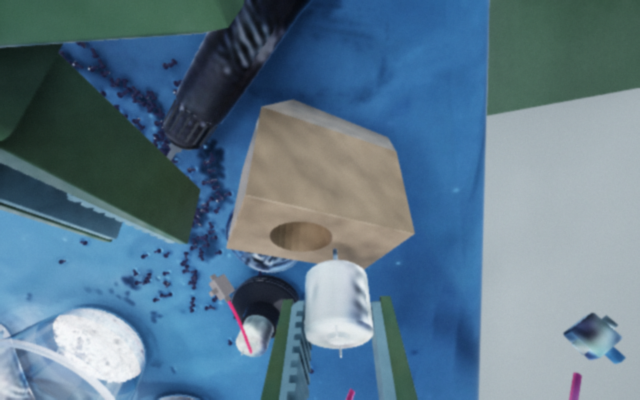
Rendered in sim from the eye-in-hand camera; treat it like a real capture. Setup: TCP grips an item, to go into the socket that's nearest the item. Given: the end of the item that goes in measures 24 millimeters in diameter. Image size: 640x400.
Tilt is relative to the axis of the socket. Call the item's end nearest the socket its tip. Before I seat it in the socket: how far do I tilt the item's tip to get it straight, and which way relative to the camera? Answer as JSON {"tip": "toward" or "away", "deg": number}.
{"tip": "toward", "deg": 11}

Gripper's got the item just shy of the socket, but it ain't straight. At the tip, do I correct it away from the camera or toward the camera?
Toward

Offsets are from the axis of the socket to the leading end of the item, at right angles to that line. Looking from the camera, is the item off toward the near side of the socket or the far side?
Far side

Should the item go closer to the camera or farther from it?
Closer

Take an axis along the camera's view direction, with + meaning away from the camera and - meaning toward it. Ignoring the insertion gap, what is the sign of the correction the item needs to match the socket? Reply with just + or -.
-

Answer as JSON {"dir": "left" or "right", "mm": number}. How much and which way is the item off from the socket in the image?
{"dir": "right", "mm": 14.4}

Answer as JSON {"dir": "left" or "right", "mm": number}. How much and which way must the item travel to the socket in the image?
{"dir": "left", "mm": 14.4}

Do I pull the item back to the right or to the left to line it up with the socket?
left
